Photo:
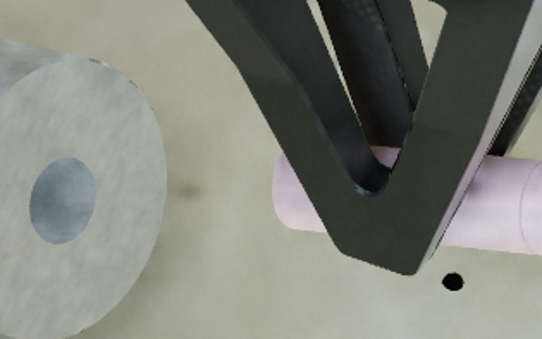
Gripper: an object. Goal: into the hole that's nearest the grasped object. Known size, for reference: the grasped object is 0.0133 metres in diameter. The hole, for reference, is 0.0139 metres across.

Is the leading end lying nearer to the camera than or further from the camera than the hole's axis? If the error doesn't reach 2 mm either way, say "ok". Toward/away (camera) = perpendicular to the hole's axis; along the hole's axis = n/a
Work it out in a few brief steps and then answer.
Leading end at (294, 184), hole at (63, 200)
Gap along the axis ≈ 41.6 mm
Pushed straight in, it lands at (107, 137)
Its miss has a component of 27.3 px further from the camera
Scale that way ≈ 4.6 px/mm
Offset = 27.3 / 4.6 = 5.9 mm
So: Further
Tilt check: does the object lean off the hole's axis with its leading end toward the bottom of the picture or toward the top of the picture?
Down
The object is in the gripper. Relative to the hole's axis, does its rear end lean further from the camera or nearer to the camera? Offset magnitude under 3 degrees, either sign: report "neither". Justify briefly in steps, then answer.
If it were straight, the object would be seen about 47° from end-on
It's seen about 57° from end-on
Its rear end leans 57 - 47 = 10° further from the camera, so its leading end points nearer to the camera
So: Further
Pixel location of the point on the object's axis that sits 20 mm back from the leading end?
(410, 195)
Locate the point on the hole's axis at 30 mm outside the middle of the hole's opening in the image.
(194, 237)
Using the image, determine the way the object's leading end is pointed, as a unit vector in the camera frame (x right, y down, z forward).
[-0.80, -0.08, 0.59]
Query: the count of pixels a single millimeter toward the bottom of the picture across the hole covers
6.4
